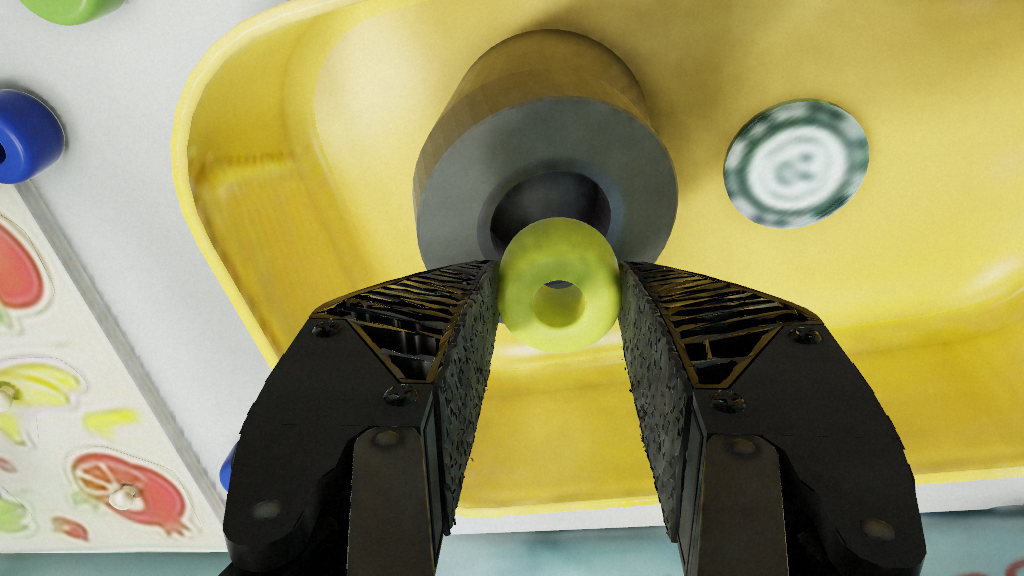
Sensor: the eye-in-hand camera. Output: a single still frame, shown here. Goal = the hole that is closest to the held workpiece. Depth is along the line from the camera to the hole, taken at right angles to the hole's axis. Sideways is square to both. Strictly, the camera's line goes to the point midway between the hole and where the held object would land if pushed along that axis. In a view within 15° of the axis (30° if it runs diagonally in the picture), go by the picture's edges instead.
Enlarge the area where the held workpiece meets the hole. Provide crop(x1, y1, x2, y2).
crop(400, 110, 690, 400)
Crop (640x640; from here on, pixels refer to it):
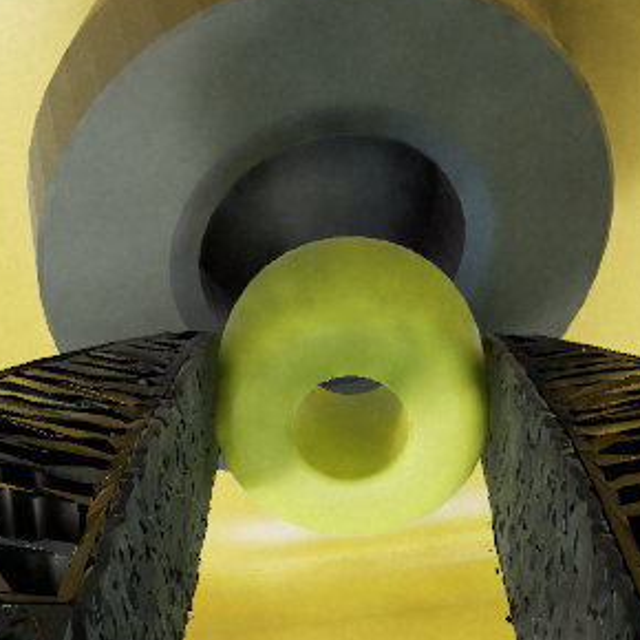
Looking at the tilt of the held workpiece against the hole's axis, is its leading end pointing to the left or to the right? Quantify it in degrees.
9 degrees right
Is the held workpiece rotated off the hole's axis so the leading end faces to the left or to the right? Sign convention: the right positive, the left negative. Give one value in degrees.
9
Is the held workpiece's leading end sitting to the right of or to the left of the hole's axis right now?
left
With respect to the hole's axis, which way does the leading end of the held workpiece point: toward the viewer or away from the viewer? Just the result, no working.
away
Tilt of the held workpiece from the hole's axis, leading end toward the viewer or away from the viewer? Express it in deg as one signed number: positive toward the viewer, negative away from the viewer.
-14
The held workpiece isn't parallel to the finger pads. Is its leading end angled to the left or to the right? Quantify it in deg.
0 degrees
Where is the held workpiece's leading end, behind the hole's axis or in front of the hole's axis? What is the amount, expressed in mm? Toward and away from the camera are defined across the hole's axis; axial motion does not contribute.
6 mm behind
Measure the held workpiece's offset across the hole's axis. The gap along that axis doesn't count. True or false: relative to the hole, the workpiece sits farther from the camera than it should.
True
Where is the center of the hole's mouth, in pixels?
(333, 255)
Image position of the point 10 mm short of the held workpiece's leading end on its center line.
(350, 387)
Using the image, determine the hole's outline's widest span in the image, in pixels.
273
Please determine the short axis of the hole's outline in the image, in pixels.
223
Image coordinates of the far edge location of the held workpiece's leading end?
(386, 446)
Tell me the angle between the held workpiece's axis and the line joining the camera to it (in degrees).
26
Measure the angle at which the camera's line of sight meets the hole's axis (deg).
35
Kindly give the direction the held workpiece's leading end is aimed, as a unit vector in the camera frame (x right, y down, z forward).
[0.06, -0.46, 0.88]
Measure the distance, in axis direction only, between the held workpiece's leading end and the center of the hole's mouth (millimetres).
8
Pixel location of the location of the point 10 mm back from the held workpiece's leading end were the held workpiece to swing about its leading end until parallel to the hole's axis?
(372, 400)
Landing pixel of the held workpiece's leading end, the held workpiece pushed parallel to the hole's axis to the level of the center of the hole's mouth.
(333, 304)
